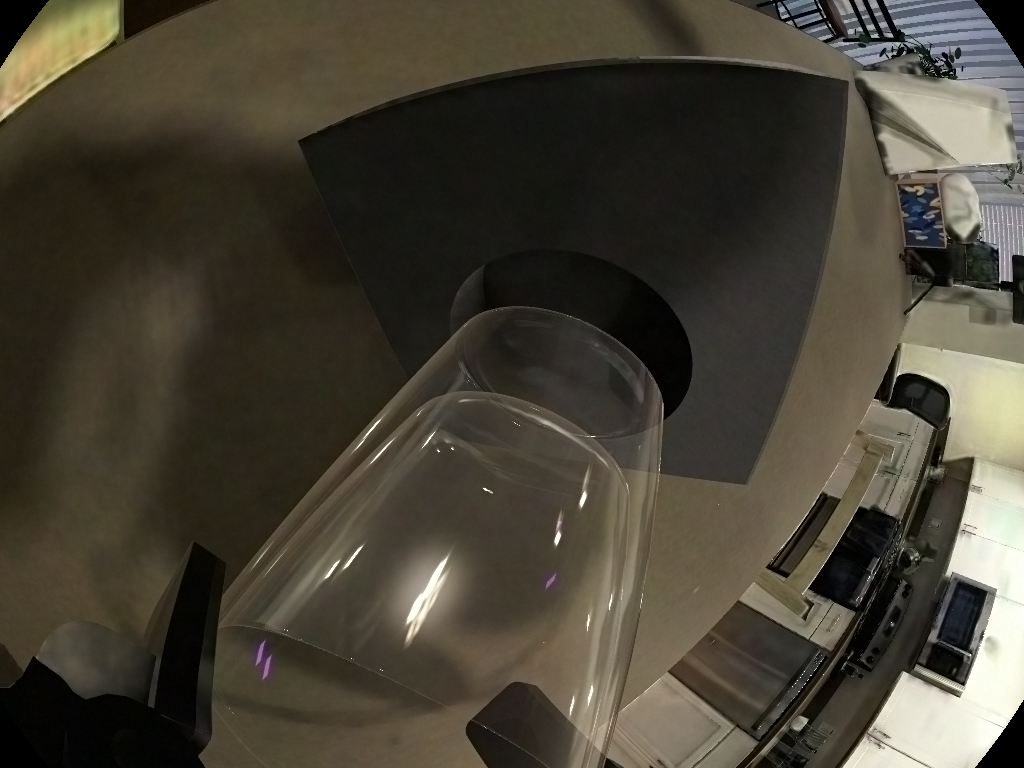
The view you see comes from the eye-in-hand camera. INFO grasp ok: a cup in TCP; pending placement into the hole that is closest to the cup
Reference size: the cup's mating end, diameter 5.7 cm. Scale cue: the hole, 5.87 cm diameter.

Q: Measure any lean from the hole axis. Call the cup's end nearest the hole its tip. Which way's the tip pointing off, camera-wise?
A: Toward the camera.
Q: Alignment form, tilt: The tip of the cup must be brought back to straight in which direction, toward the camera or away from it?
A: The tip must be brought back 8° away from the camera.
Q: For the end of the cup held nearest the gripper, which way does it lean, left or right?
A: left
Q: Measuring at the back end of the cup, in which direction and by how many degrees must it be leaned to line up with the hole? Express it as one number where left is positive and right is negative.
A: -3°
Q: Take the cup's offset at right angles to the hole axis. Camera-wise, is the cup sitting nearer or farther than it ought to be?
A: farther
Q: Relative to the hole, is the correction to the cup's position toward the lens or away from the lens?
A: Toward the lens
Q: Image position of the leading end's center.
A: [556, 386]
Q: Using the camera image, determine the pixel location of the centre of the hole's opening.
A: [564, 361]
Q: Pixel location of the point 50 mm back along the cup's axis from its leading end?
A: [459, 593]
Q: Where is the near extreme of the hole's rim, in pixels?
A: [602, 259]
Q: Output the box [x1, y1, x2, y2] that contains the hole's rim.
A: [450, 248, 692, 439]
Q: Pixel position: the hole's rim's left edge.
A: [450, 319]
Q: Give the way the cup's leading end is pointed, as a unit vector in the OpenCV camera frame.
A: [0.40, -0.77, 0.50]
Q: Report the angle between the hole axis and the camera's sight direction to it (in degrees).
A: 46°
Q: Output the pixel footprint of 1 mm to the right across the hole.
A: 4.3
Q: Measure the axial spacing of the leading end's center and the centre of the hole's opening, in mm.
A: 5 mm
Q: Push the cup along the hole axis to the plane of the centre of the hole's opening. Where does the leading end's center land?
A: [562, 370]
